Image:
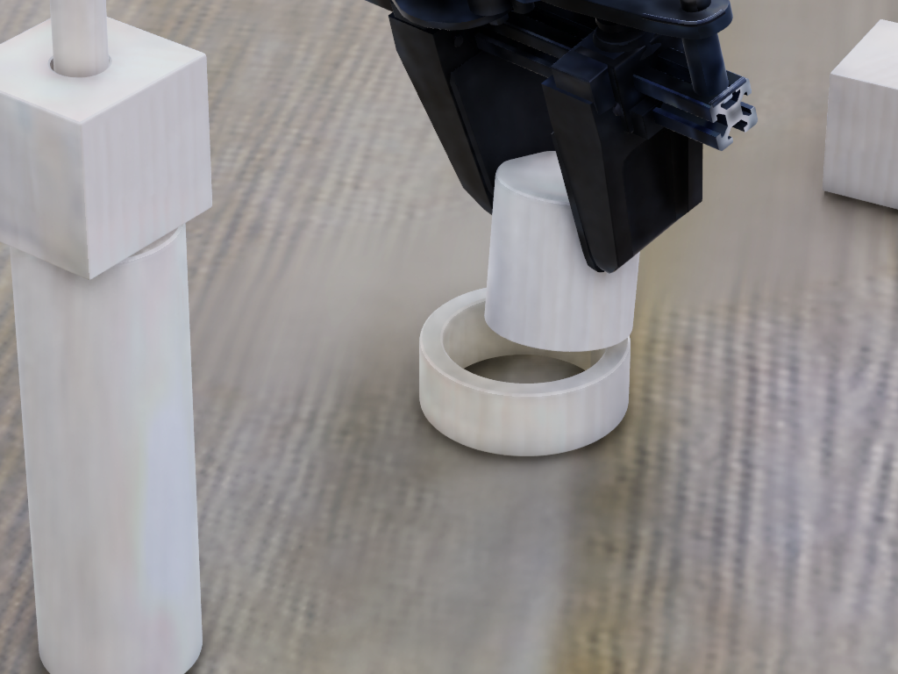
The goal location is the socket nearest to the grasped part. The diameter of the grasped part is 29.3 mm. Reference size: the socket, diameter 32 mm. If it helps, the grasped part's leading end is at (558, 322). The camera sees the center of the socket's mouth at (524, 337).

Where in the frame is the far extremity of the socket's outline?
(526, 293)

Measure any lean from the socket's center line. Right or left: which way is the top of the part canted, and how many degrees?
Right, 3.5 degrees

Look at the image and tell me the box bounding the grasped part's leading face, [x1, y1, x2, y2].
[484, 293, 632, 352]

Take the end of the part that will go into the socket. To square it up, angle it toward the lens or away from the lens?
Away from the lens

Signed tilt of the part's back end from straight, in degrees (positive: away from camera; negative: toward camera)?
+9.1°

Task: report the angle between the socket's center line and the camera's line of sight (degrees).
57.8

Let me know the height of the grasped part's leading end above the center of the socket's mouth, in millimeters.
5

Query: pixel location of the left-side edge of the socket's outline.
(441, 335)

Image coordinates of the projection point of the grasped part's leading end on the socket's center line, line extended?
(525, 317)

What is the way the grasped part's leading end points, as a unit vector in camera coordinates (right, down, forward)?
[-0.07, 0.92, 0.39]

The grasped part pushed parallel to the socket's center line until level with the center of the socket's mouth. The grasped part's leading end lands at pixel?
(557, 341)

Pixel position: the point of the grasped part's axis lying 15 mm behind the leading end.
(564, 251)

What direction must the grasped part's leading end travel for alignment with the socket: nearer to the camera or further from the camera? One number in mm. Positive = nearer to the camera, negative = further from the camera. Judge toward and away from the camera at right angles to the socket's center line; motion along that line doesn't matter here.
-2

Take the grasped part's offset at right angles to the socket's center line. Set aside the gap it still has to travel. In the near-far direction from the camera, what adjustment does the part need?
Move it farther from the camera.
